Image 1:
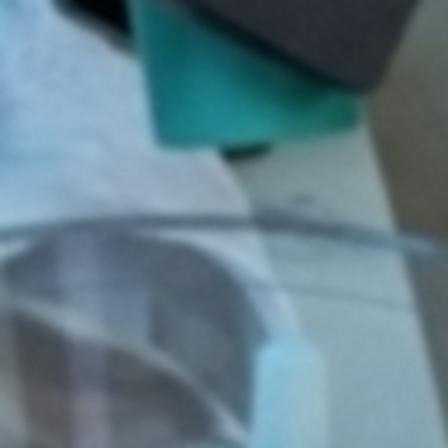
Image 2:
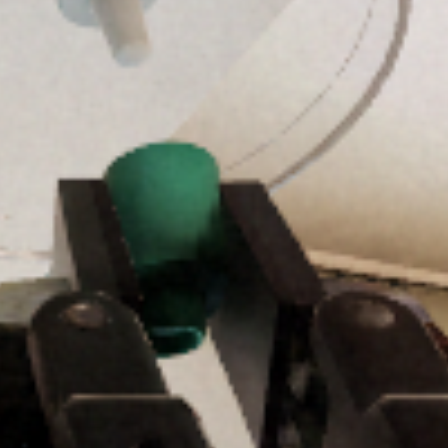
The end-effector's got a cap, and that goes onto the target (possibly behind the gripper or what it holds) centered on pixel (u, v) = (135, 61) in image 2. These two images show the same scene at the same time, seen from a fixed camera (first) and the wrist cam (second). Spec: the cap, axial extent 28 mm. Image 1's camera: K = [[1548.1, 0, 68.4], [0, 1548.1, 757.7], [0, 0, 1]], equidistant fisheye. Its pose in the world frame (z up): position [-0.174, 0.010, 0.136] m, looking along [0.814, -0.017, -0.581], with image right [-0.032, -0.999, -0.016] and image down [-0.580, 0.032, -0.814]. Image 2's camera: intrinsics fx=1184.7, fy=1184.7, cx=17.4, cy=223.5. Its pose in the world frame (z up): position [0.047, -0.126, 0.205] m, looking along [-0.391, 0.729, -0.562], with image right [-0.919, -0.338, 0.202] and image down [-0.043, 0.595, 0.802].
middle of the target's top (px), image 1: (292, 339)
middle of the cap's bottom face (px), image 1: (259, 140)
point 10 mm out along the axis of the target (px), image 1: (297, 237)
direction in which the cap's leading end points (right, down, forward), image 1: [0.14, 0.90, 0.41]
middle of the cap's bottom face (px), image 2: (159, 173)
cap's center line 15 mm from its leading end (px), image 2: (163, 261)
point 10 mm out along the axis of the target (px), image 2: (153, 110)
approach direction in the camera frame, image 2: [-0.20, -0.80, 0.56]
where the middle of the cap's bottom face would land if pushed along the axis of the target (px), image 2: (126, 77)
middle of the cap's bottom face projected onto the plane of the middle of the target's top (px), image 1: (253, 339)

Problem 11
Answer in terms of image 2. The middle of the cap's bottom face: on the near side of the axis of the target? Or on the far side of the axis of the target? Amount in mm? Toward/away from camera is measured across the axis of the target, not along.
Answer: 3.0 mm to the far side

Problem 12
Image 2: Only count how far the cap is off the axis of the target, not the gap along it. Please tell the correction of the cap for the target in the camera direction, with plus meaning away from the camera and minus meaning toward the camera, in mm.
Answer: -3.0 mm

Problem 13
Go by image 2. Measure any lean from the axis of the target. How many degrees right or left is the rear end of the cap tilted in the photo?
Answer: 13° left.

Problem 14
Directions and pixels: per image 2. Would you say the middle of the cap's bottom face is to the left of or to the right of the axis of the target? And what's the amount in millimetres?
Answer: 2.2 mm left

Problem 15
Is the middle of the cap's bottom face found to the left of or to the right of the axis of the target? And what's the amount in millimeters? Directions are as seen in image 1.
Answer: 3.7 mm left

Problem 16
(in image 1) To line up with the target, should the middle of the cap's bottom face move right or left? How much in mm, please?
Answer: 3.7 mm right

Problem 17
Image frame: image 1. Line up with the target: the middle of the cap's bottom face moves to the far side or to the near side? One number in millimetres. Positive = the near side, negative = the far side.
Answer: -0.6
